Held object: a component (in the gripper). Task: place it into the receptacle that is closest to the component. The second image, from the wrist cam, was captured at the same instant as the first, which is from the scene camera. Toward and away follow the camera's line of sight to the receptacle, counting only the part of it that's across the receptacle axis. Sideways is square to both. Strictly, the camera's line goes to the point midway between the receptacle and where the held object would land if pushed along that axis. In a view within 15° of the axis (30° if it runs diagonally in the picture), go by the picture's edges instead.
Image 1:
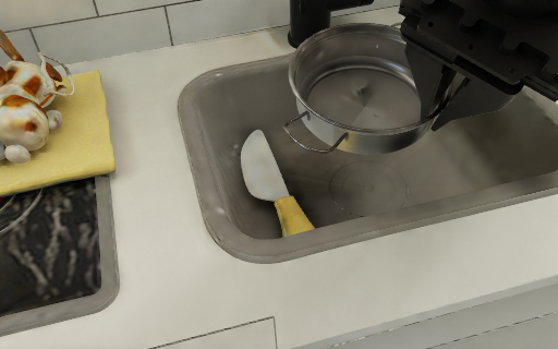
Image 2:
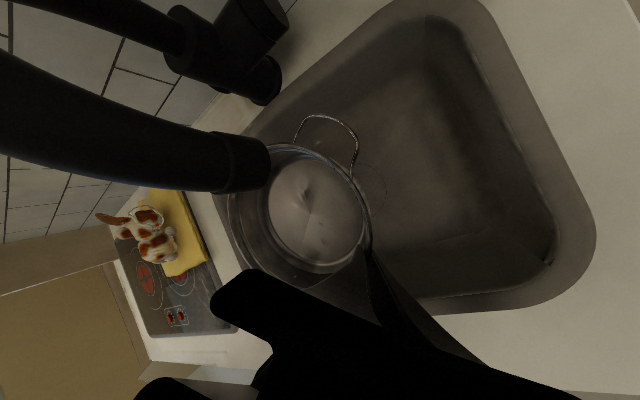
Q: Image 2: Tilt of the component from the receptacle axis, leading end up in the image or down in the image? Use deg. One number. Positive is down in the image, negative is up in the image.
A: -6

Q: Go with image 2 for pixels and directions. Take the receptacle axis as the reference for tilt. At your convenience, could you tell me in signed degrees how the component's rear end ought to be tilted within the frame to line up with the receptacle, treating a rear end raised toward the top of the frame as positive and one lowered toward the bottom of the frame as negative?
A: +6°

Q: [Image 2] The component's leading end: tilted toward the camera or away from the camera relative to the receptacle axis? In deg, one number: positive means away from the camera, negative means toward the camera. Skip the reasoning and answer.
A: 1

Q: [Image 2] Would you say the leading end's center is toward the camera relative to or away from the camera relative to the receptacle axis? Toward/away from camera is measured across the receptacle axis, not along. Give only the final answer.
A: away

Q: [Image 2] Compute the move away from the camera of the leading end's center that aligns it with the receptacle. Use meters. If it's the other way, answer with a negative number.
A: -0.0064

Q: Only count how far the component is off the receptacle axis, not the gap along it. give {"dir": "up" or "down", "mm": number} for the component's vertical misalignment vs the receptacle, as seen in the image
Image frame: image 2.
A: {"dir": "down", "mm": 2.3}

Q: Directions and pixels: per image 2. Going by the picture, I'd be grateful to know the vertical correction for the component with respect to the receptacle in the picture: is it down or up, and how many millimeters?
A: Up, 2.3 mm
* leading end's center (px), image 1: [364, 108]
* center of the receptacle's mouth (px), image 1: [371, 114]
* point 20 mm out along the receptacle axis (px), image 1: [373, 90]
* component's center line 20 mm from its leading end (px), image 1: [368, 84]
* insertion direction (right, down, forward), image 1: [0.04, 0.70, 0.71]
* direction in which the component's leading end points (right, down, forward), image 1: [0.00, 0.63, 0.78]
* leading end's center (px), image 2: [311, 213]
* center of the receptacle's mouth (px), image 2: [322, 205]
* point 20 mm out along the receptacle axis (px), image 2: [308, 211]
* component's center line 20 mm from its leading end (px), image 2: [296, 223]
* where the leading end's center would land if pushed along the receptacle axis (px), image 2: [317, 211]
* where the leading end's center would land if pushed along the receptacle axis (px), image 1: [363, 118]

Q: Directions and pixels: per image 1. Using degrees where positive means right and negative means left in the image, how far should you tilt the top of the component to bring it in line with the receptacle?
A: -3°

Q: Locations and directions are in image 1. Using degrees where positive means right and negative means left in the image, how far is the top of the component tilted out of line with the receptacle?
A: 3°
